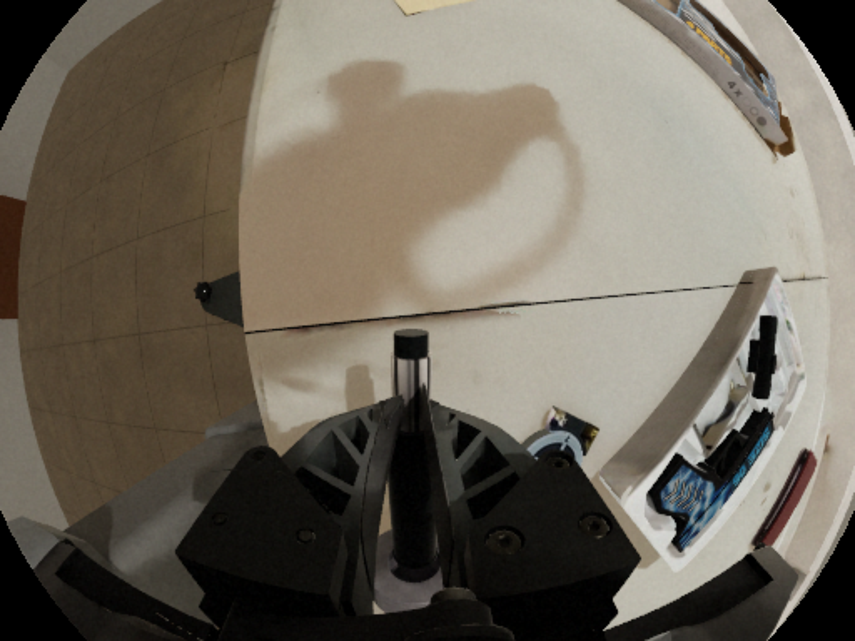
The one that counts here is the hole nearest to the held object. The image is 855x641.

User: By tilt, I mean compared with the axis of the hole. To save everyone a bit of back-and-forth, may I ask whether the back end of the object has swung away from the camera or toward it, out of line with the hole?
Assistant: Away
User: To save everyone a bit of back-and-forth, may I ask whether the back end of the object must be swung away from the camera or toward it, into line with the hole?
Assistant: Toward
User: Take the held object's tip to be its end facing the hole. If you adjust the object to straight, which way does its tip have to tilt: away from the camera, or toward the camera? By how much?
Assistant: Away from the camera, 5.4 degrees
